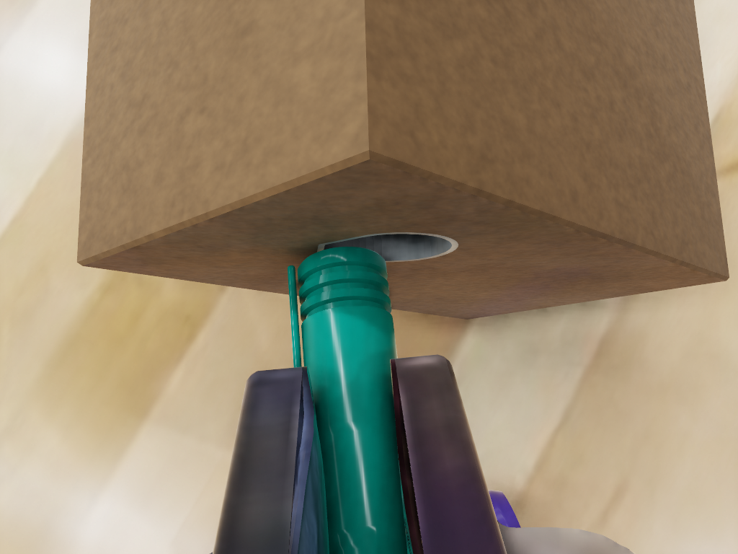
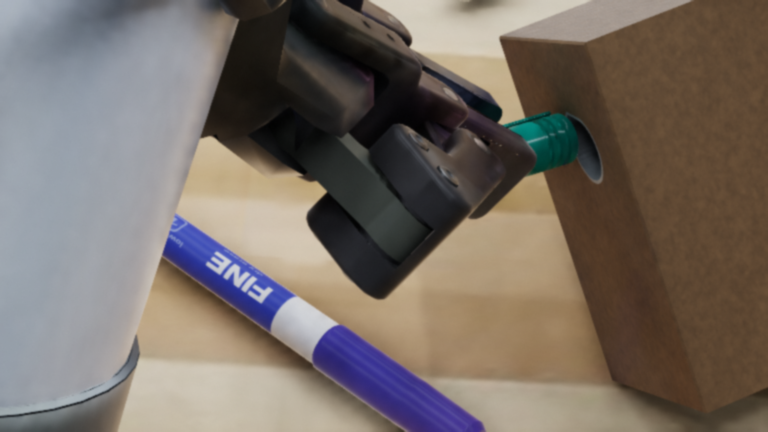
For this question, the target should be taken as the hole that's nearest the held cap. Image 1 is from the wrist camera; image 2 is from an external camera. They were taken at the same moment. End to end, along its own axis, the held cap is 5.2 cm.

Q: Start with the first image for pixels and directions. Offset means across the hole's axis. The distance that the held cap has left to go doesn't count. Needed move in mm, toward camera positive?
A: 2.6 mm

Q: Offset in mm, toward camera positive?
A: -2.6 mm

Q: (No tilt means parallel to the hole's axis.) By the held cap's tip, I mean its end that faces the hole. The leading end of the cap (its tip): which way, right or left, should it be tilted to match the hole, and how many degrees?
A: Right, 5°

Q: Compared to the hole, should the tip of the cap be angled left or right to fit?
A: Right.

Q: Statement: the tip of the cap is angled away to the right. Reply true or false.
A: false

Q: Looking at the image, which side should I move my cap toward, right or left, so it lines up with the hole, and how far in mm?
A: Right, 6.9 mm

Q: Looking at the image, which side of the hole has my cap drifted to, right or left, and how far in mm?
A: Left, 6.9 mm

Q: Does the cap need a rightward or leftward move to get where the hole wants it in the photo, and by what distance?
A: Rightward, 6.9 mm

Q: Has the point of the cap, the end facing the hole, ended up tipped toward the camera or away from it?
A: Away from it
